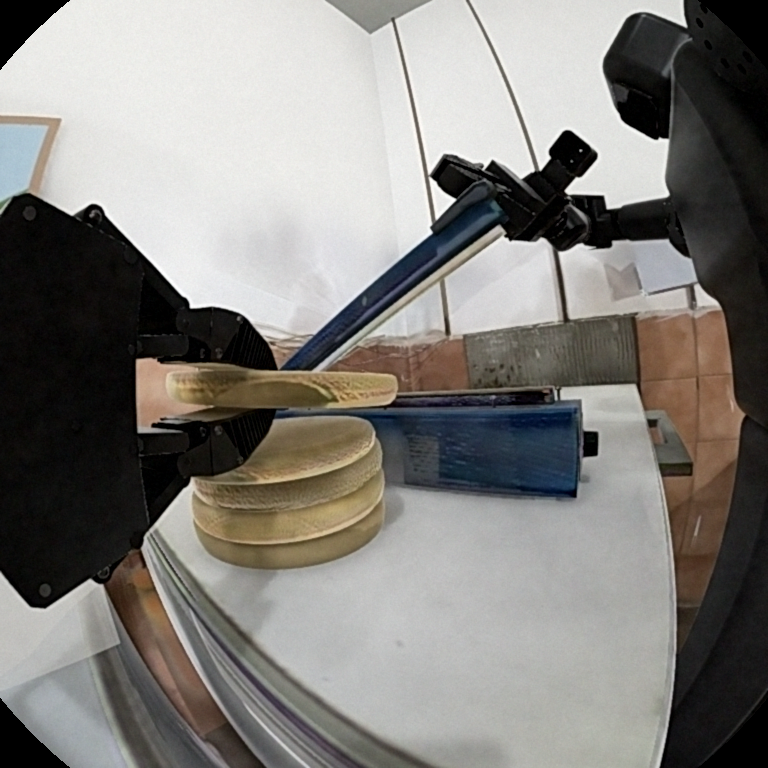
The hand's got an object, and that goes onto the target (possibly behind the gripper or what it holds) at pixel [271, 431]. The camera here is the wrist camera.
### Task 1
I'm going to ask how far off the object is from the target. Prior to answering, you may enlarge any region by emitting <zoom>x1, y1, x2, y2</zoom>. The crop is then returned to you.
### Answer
<zoom>90, 210, 520, 640</zoom>
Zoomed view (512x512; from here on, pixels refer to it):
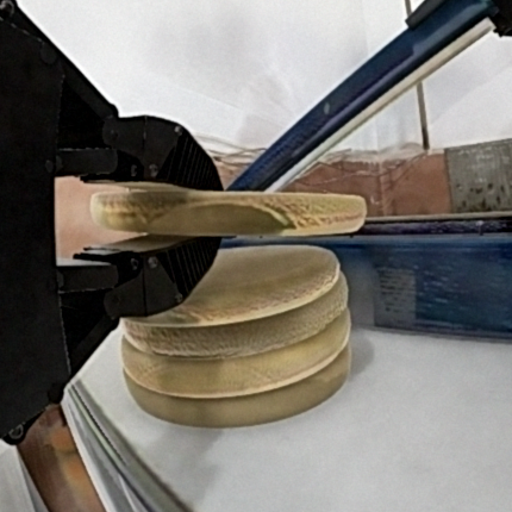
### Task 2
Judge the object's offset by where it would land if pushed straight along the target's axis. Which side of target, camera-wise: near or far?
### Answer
Near.
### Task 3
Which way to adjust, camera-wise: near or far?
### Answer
Far.
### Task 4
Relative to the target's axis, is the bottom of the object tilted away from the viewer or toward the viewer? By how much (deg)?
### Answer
0°
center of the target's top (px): [216, 264]
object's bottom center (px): [224, 225]
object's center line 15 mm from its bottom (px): [224, 197]
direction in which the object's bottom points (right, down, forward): [-0.02, 1.00, 0.01]
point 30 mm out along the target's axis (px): [210, 215]
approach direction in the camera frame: [0.10, 0.99, 0.05]
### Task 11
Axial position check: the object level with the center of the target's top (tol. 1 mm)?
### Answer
no
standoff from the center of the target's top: 24.6 mm
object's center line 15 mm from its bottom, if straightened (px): [221, 198]
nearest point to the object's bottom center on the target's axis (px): [211, 224]
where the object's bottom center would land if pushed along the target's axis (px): [230, 269]
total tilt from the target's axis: 7°
